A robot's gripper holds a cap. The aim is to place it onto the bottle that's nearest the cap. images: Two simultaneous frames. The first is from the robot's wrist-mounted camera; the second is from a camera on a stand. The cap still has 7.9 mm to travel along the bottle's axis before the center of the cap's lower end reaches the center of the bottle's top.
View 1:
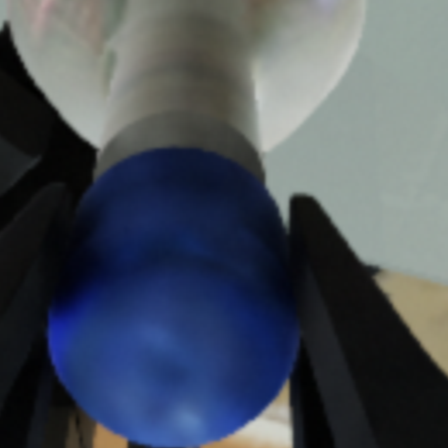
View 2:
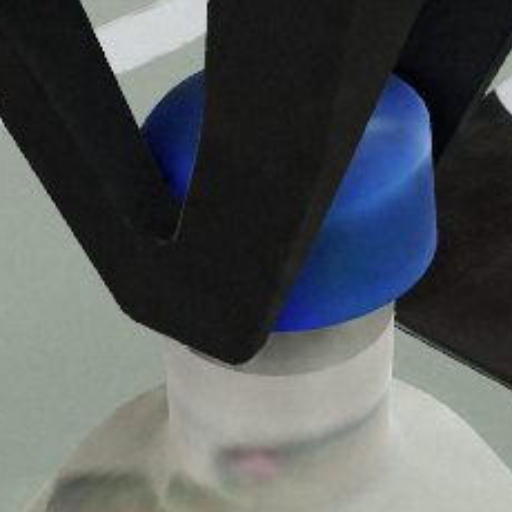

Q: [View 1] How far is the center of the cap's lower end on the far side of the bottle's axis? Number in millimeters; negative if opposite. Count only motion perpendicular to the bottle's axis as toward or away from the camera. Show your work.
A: View 1: leading end at [178, 245], bottle at [179, 185]
View 2: leading end at [296, 243], bottle at [278, 297]
Let g be the gap along the axis, d the offset away from view 1's camera, and s the offset to the right in view 1
s ≈ 0.2 mm
In view 1 it looks 6.9 mm out along the axis: 0.68 g + 0.74 d = 6.9
In view 2 it looks 5.3 mm out along the axis: 0.77 g - 0.37 d + 0.52 s = 5.3
Solving: g = 7.8 mm, d = 2.2 mm
Final answer: +2.2
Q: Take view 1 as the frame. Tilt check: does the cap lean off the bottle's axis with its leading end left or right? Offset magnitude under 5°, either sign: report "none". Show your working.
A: Leading end at [178, 245]
10 mm back along its center line: [174, 310]
If it were straight, that would be at [175, 318]
The difference has a component of 1.4 px left
At about 8.56 px/mm, that's 1.4 / 8.56 = 0.2 mm
Its rear end leans asin(0.2 / 10) = 1° that way, so its leading end points right
Final answer: none
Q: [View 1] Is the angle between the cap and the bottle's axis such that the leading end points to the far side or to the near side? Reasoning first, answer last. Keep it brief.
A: Leading end at [178, 245]
10 mm back along its center line: [174, 310]
If it were straight, that would be at [175, 318]
The difference has a component of 7.0 px to the near side
At about 6.79 px/mm, that's 7.0 / 6.79 = 1.0 mm
Its rear end leans asin(1.0 / 10) = 6° that way, so its leading end points to the far side
Final answer: far side
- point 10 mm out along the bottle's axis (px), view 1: [177, 245]
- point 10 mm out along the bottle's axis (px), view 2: [277, 220]
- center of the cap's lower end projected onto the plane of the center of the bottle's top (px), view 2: [296, 304]
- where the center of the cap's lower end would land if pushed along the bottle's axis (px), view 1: [180, 198]
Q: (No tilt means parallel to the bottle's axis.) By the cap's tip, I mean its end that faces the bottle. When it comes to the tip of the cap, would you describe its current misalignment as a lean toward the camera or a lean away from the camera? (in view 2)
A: Toward
